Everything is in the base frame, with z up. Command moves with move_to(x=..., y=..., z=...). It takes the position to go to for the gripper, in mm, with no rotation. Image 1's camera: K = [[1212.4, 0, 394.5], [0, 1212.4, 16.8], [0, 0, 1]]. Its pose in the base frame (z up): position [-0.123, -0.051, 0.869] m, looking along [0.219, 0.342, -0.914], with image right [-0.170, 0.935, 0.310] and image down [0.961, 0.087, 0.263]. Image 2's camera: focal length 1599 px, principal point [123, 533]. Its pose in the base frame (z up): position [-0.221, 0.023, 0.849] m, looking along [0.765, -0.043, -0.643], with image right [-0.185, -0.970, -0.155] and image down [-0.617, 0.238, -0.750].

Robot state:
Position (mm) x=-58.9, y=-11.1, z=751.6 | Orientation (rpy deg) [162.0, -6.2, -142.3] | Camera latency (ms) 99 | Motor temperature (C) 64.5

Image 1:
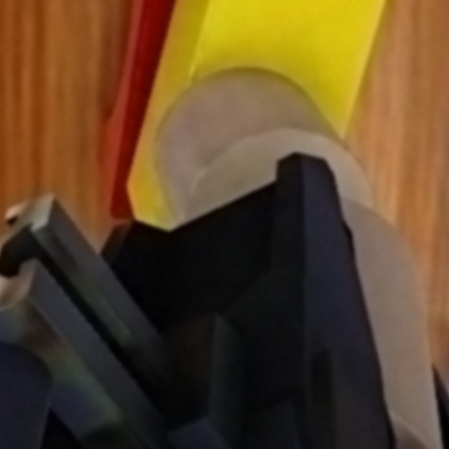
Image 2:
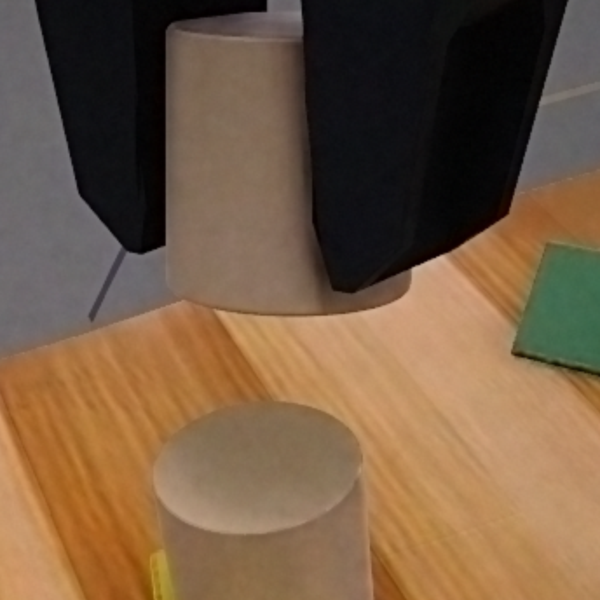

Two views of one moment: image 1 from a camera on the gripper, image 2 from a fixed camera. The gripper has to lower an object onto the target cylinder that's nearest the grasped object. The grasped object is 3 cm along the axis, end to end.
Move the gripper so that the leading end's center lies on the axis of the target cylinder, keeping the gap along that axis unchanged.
move_to(x=-53.8, y=-5.4, z=751.6)
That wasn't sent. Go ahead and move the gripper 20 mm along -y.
move_to(x=-58.9, y=-31.1, z=751.6)
